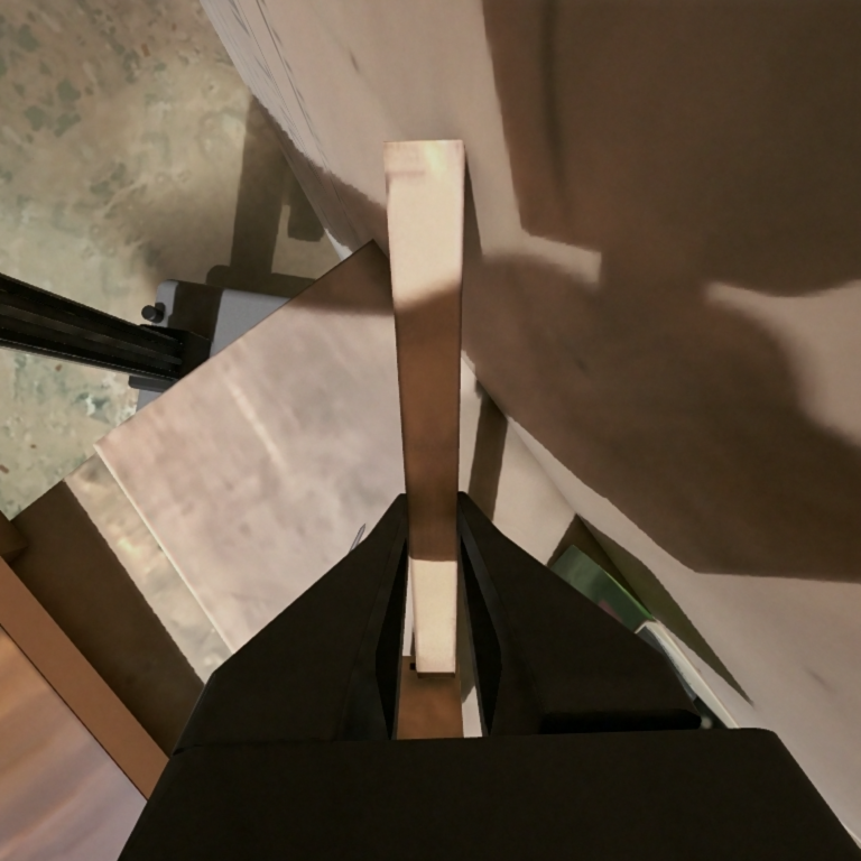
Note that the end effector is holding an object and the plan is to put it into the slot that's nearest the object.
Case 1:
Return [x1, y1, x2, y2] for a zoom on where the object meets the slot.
[320, 510, 540, 730]
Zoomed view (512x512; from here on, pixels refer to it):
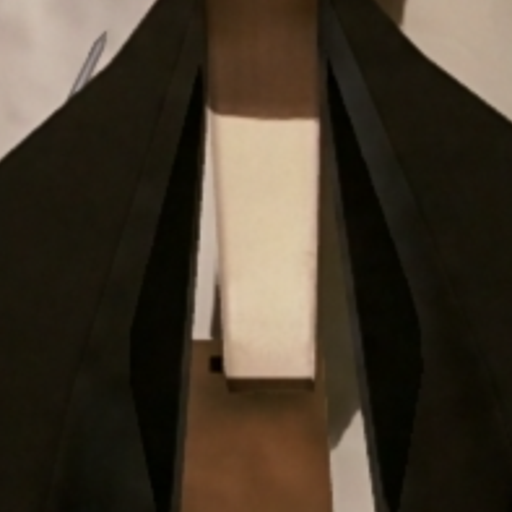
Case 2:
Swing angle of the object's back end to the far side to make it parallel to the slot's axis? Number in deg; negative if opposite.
10
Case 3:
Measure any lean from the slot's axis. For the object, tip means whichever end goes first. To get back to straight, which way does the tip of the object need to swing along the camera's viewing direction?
Toward the camera
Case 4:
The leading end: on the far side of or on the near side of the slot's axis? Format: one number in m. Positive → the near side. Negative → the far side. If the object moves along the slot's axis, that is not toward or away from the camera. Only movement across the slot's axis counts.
0.0082
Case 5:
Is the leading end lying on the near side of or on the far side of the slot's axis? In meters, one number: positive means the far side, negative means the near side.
-0.0082
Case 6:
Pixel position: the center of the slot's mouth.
[254, 364]
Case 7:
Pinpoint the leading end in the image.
[270, 388]
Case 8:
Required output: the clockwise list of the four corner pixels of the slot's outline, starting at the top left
[209, 356], [299, 355], [300, 372], [207, 372]
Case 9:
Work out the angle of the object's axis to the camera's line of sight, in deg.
28
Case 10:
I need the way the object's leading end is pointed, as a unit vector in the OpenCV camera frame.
[0.02, 0.91, 0.42]
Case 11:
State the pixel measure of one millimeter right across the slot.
4.5
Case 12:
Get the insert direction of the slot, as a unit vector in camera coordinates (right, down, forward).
[0.03, 0.97, 0.25]
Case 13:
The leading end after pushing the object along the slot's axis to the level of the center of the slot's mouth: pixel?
[270, 400]
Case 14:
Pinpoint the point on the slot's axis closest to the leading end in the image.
[253, 352]
